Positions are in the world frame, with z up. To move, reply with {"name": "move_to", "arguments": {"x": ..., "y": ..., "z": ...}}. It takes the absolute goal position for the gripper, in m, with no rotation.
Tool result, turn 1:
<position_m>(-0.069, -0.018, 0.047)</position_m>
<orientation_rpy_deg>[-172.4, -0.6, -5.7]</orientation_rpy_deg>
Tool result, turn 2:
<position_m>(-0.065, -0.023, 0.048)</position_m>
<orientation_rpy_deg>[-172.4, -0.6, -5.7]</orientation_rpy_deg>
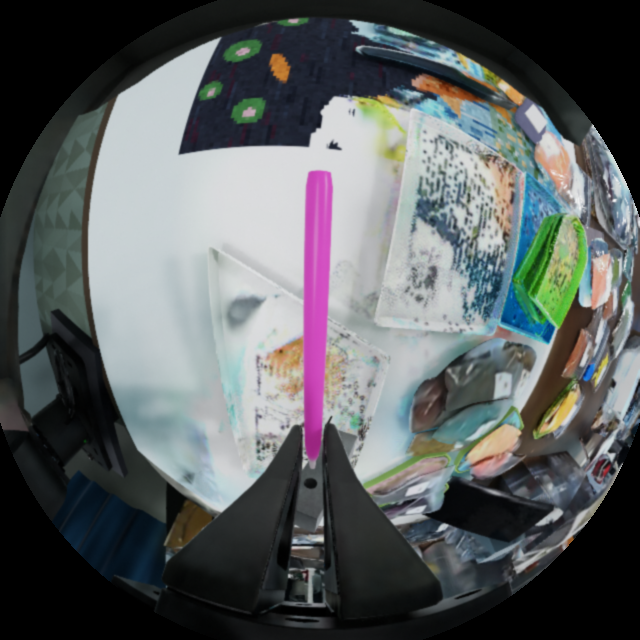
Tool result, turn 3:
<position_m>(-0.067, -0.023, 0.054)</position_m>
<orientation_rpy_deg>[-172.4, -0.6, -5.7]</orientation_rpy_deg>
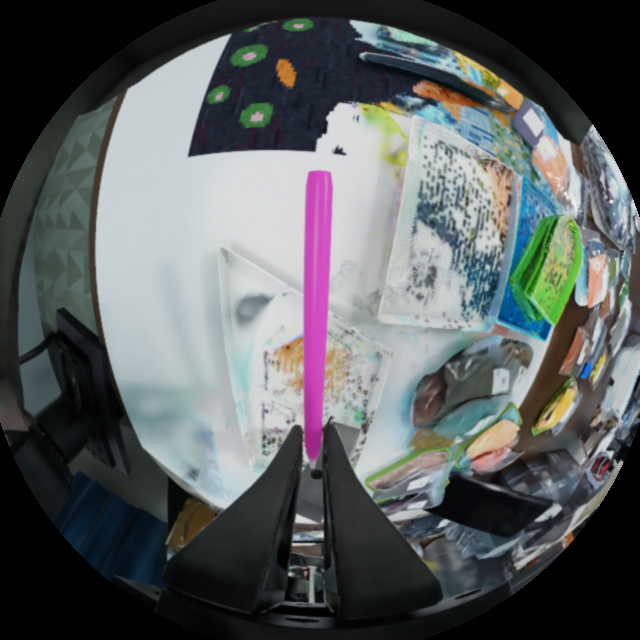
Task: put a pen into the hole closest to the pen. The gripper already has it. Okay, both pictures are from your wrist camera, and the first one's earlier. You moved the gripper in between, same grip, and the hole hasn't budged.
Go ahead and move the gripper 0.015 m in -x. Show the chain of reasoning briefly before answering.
Now at (-0.067, -0.023, 0.054)
Move by (-0.015, 0.000, 0.000)
x: -0.067 - 0.015 = -0.082
y: -0.023 + 0.000 = -0.023
z: 0.054 + 0.000 = 0.054
Answer: {"name": "move_to", "arguments": {"x": -0.082, "y": -0.023, "z": 0.054}}
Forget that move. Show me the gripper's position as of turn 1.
(-0.069, -0.018, 0.047)
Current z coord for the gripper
0.054
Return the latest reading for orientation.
[-172.4, -0.6, -5.7]
